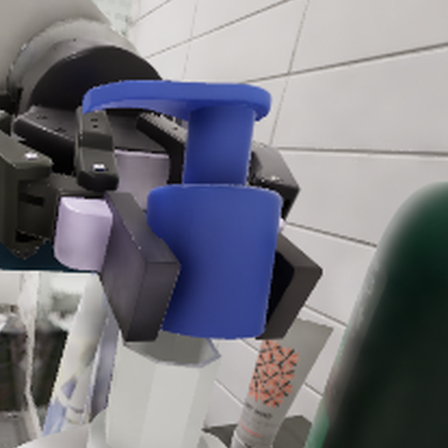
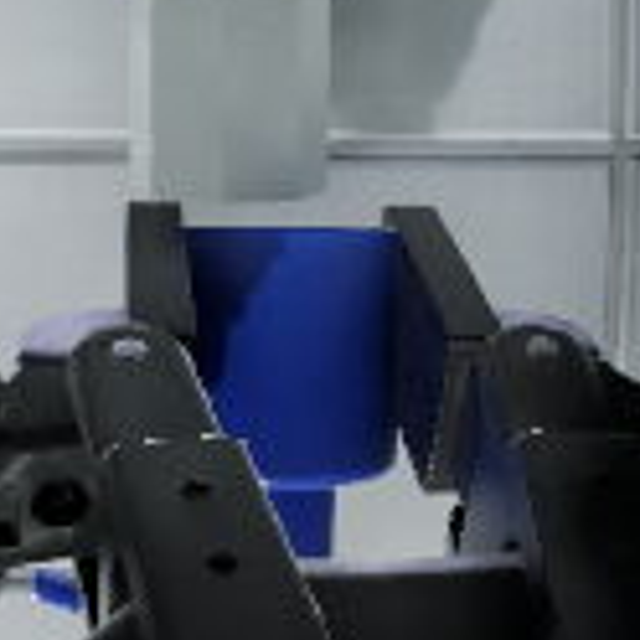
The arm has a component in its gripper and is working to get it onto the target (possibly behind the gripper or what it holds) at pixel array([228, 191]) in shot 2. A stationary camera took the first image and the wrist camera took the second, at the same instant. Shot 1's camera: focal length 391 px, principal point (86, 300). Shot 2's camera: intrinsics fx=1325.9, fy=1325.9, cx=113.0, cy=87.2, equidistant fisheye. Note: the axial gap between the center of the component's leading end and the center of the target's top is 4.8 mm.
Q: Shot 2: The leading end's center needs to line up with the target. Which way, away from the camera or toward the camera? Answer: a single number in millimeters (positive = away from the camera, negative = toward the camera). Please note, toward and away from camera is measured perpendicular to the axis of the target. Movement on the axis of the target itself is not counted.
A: 0
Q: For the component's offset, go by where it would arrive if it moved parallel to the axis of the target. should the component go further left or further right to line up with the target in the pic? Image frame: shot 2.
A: further left
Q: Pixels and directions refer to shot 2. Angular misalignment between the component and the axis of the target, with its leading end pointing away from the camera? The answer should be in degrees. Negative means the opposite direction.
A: 10
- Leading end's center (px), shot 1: (197, 321)
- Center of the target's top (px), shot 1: (169, 341)
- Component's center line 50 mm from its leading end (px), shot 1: (222, 103)
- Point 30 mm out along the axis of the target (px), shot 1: (195, 218)
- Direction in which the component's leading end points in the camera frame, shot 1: [-0.06, 0.98, 0.20]
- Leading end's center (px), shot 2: (286, 229)
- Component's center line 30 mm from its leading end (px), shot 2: (281, 461)
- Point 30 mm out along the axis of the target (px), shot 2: (225, 416)
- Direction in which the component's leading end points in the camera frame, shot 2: [0.02, -0.99, 0.12]
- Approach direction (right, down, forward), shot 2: [0.00, -1.00, -0.05]
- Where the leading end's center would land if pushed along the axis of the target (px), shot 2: (286, 192)
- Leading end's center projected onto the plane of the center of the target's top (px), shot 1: (193, 339)
